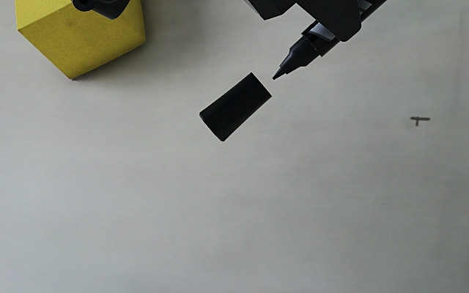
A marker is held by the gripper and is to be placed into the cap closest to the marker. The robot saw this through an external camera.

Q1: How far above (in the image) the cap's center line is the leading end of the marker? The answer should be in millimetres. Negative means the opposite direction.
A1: -2
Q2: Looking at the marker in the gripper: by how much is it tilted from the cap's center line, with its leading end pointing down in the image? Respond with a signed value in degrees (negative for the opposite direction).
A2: 1
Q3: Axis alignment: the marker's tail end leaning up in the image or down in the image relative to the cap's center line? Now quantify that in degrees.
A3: Up, 1°
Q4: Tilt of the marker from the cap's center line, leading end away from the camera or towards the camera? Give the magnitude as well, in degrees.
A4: Away, 1°
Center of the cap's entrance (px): (261, 84)
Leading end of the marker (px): (272, 79)
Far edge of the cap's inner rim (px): (261, 84)
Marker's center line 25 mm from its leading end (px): (314, 42)
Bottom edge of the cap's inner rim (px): (270, 94)
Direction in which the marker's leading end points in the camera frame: [-0.75, 0.66, 0.06]
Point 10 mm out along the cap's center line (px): (278, 69)
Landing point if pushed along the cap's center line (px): (263, 86)
